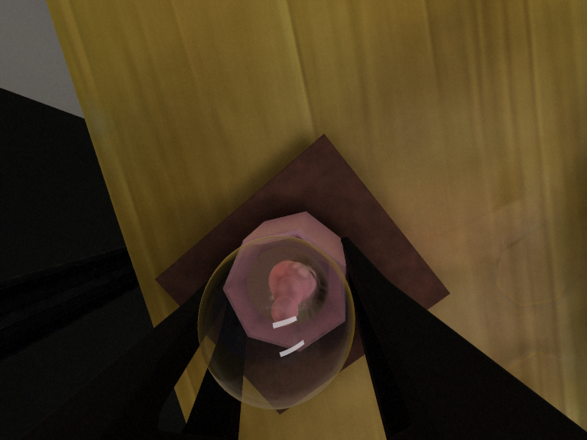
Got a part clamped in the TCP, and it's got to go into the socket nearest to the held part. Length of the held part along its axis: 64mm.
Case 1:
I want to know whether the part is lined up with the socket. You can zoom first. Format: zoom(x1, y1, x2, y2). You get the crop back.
zoom(140, 100, 420, 380)
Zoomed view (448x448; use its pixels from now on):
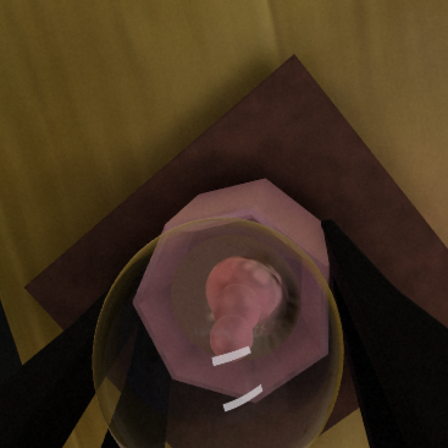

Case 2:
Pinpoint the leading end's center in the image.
x=249, y=254

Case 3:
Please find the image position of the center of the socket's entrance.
x=246, y=259

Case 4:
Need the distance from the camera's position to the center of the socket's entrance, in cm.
10.5 cm

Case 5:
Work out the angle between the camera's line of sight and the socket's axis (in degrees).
18 deg

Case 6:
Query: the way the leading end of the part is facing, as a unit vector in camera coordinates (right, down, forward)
[0.12, -0.11, 0.99]

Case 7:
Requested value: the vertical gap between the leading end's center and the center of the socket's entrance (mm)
2 mm

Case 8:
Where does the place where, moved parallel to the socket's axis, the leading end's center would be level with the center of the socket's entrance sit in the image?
x=249, y=252

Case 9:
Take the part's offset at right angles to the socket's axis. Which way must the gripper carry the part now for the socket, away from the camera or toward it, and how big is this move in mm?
Away from the camera, 2 mm.

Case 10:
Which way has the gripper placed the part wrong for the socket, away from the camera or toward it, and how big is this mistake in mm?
Toward the camera, 2 mm.

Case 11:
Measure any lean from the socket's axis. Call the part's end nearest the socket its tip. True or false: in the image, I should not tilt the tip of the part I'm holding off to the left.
False

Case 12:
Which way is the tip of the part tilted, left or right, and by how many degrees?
Right, 5 degrees
